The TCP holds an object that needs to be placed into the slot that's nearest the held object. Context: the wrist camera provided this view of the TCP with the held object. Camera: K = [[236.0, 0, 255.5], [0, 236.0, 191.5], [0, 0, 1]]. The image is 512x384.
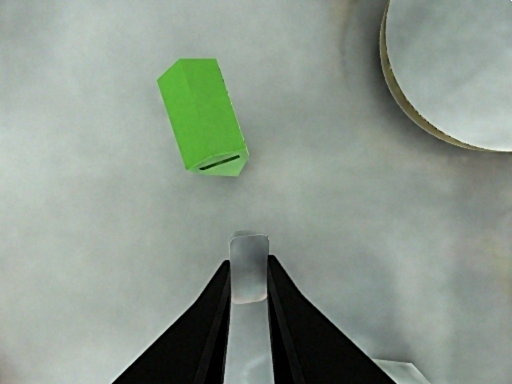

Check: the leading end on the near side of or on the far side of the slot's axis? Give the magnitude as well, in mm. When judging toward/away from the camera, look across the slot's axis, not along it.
near side, 0.4 mm
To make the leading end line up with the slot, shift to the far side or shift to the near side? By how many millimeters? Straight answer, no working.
far side, 0.4 mm
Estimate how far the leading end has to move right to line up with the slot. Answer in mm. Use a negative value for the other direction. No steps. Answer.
-2.2
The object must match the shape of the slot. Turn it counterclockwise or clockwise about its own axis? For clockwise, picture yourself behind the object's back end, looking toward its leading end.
counterclockwise
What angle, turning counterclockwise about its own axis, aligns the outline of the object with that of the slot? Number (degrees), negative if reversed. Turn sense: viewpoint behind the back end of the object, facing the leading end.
10
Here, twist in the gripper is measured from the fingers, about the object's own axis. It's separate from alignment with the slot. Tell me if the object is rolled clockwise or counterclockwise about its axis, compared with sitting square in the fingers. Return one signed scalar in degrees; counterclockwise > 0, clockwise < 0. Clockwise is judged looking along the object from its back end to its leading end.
-10
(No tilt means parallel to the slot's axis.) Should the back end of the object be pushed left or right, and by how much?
Right, 16°
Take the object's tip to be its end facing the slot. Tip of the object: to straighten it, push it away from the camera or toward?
Away
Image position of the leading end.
x=248, y=232
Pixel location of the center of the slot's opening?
x=220, y=162
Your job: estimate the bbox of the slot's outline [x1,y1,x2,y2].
[198, 154, 240, 170]
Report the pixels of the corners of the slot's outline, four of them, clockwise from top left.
x=198, y=168, x=238, y=154, x=240, y=157, x=202, y=170
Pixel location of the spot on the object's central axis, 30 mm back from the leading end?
x=248, y=288
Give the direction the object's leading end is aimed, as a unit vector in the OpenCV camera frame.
[0.01, -0.95, -0.32]
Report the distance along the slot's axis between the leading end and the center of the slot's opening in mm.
33.0 mm
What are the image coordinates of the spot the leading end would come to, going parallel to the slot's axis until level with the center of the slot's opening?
x=224, y=161
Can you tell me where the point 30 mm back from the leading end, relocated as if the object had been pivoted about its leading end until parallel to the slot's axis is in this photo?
x=270, y=298
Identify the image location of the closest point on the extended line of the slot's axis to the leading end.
x=243, y=233
